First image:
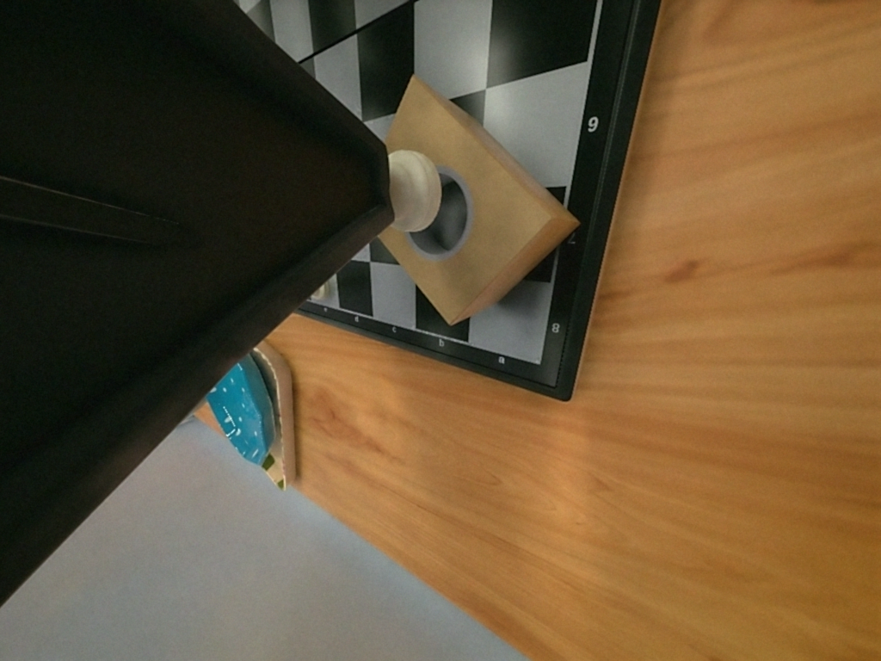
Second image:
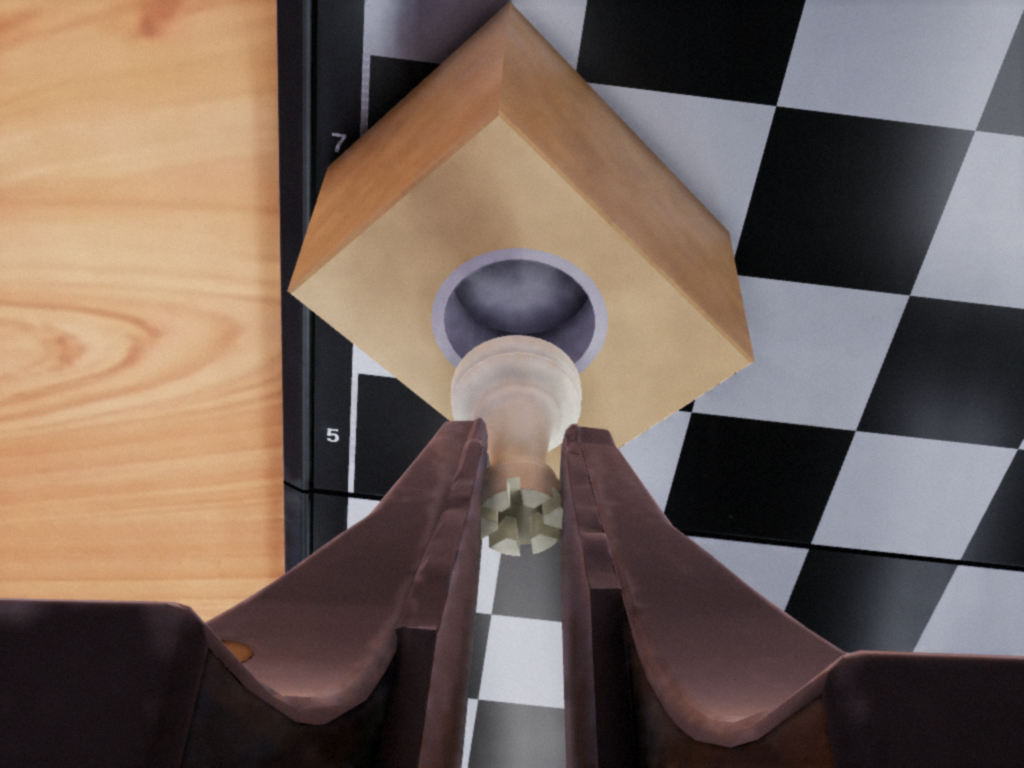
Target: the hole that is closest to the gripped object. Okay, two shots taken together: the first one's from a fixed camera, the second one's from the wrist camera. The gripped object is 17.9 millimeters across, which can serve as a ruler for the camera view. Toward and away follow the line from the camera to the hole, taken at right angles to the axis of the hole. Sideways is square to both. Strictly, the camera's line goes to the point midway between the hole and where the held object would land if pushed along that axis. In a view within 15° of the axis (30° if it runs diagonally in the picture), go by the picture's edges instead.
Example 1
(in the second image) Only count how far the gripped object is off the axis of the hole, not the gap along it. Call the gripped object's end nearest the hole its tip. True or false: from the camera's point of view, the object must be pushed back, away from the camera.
False
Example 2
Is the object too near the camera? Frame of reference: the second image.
No
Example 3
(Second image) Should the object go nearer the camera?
Yes
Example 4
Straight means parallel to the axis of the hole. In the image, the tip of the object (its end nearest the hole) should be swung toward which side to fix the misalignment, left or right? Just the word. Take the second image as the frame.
right
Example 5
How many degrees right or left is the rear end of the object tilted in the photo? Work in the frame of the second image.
3° right.
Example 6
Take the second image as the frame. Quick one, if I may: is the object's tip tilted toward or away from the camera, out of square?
Away
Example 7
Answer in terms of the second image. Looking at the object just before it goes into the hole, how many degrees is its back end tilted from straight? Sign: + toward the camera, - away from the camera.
+3°
